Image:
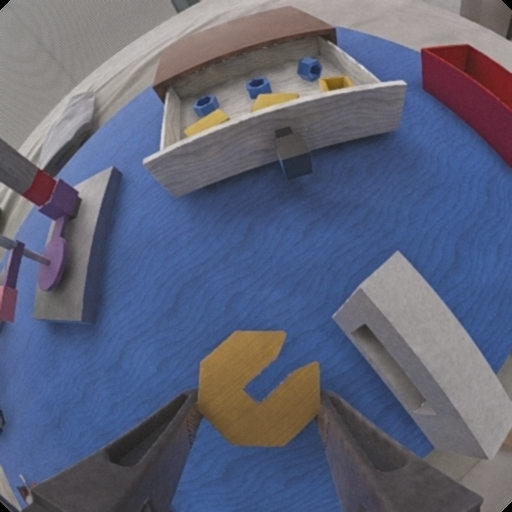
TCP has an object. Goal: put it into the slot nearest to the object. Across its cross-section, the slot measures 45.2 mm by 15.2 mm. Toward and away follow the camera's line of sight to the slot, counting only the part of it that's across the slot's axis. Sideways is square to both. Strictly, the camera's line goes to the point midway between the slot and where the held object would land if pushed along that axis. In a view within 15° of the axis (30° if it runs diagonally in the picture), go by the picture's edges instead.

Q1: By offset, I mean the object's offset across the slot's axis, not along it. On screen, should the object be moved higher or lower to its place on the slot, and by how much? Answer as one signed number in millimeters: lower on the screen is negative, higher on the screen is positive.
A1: -32 mm

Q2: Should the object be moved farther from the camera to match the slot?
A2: No

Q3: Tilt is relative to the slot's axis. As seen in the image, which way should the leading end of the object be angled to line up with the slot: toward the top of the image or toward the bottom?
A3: bottom

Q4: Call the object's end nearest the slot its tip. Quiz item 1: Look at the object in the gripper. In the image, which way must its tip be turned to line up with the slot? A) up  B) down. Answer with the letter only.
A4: B
